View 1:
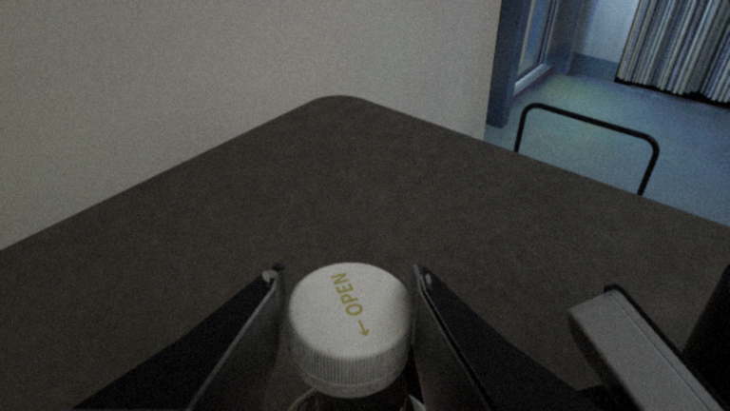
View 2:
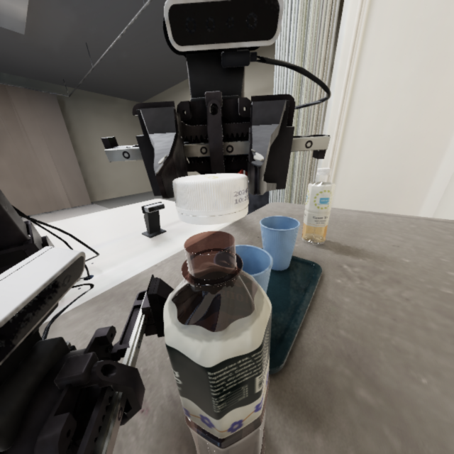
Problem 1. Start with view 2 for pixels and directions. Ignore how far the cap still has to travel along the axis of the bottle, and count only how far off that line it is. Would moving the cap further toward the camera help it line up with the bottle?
No
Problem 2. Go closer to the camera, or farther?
Farther.
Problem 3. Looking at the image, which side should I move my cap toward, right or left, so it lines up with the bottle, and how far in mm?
Left, 3 mm
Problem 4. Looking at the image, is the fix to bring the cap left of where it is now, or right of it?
The fix is to bring it left.
